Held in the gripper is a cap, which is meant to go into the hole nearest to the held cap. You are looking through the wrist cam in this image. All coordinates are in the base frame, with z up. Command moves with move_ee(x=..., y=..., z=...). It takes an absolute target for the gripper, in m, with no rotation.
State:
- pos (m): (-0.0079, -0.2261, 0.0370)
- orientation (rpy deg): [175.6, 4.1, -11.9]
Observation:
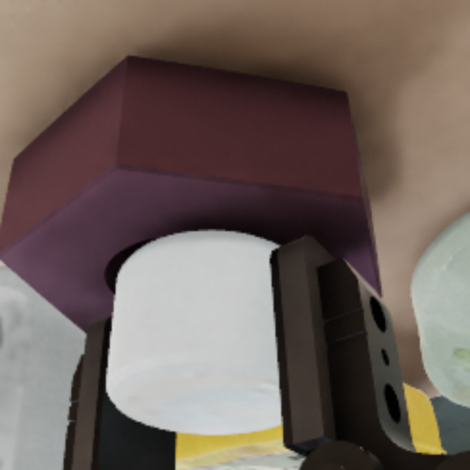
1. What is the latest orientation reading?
[175.6, 4.1, -11.9]
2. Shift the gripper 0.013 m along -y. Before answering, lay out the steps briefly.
Now at (-0.0079, -0.2261, 0.0370)
Move by (0.0000, -0.0130, 0.0000)
x: -0.0079 + 0.0000 = -0.0079
y: -0.2261 - 0.0130 = -0.2391
z: 0.0370 + 0.0000 = 0.0370
So: move_ee(x=-0.0079, y=-0.2391, z=0.0370)
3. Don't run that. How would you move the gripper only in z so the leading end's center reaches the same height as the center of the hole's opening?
move_ee(x=-0.0079, y=-0.2261, z=0.0334)
